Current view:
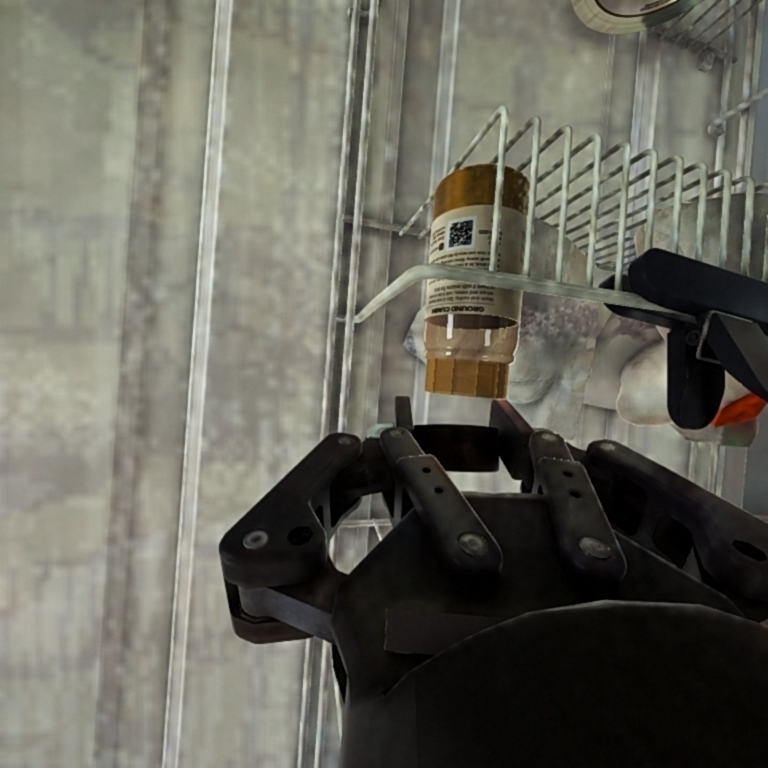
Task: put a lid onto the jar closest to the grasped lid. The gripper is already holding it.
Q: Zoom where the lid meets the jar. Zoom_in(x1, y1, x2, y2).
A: zoom_in(390, 330, 560, 500)
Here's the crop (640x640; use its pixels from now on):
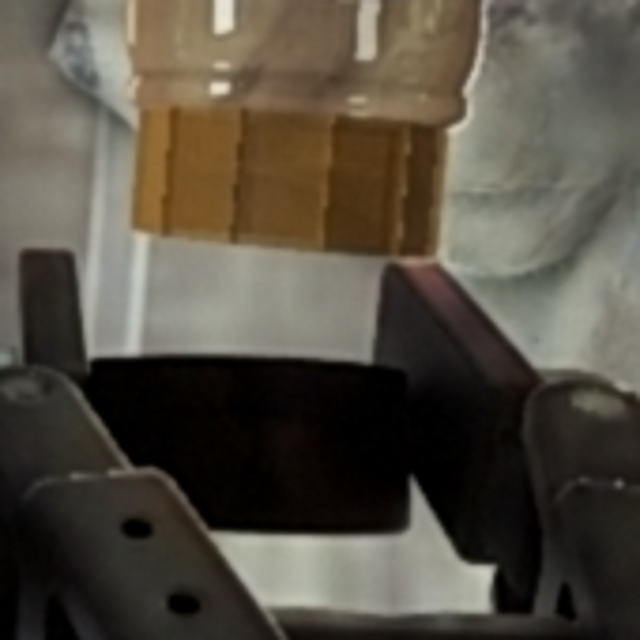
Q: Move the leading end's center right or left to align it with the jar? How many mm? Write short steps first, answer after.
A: Leading end at (228, 371), jar at (280, 242)
Gap along the axis ≈ 17.3 mm
Pushed straight on, it lands at (239, 239)
Its miss has a component of 41.7 px left
Scale that way ≈ 7.92 px/mm
Offset = 41.7 / 7.92 = 5.3 mm
Final answer: 5.3 mm right
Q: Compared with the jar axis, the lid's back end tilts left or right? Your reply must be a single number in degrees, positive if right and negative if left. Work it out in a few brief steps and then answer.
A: Leading end at (228, 371)
10 mm back along its center line: (228, 449)
If it were straight, that would be at (221, 447)
The difference has a component of 7.0 px right
At about 7.9 px/mm, that's 7.0 / 7.9 = 0.9 mm
Its back end leans asin(0.9 / 10) = 5° that way, so its leading end points left
Final answer: +5
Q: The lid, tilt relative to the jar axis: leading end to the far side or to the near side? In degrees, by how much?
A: 13° to the far side
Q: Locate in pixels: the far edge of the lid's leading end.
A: (232, 385)
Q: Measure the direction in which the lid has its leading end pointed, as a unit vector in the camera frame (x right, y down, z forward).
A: [0.04, -0.98, 0.21]
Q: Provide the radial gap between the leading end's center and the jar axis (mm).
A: 5.3
